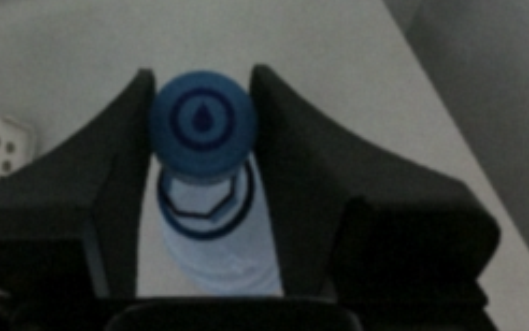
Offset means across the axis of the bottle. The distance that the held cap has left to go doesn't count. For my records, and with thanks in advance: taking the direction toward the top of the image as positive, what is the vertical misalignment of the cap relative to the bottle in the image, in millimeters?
+11 mm
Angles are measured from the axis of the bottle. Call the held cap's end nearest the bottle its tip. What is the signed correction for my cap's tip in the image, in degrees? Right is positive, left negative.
13°
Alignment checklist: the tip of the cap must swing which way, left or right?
right
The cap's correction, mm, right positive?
-3 mm
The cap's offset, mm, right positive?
3 mm
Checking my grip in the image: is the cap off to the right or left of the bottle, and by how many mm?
Right, 3 mm
